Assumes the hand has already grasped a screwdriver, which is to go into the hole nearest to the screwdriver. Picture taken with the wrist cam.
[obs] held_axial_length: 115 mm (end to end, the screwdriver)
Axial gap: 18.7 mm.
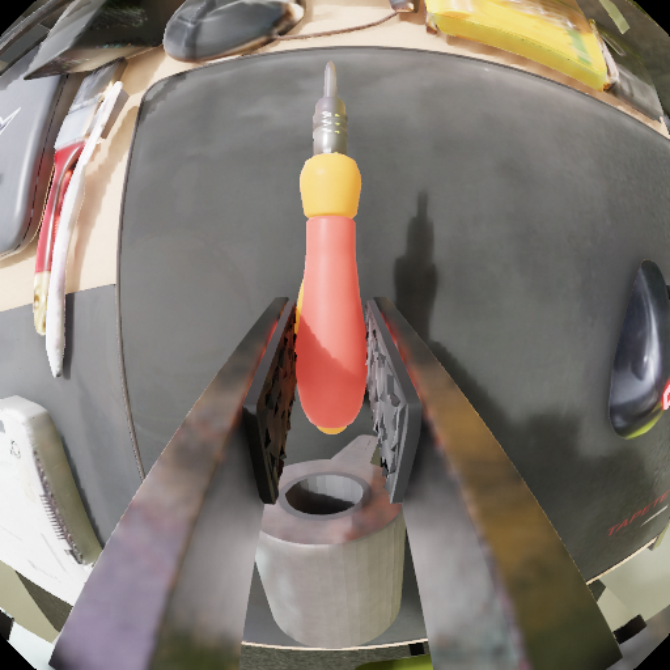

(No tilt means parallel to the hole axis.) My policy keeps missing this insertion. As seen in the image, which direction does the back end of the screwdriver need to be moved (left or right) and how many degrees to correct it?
Left, 3 degrees
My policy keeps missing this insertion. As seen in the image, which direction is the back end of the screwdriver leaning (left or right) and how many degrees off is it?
Right, 3 degrees
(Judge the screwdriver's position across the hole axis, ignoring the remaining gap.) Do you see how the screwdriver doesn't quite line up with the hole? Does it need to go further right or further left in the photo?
It needs to go further left.
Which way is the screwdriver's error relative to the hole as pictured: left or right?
Right
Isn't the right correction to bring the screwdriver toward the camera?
Yes
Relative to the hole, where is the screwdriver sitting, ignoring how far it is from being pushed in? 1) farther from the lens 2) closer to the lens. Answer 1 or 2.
1
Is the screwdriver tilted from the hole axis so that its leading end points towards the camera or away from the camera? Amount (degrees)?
10° away
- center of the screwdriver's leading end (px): (331, 430)
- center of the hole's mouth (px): (323, 493)
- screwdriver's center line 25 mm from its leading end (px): (331, 354)
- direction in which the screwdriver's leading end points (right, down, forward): [0.00, 0.97, 0.23]
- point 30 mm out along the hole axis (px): (315, 403)
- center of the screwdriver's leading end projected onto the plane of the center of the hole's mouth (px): (335, 481)
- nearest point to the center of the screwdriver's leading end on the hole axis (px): (318, 439)
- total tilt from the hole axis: 11°
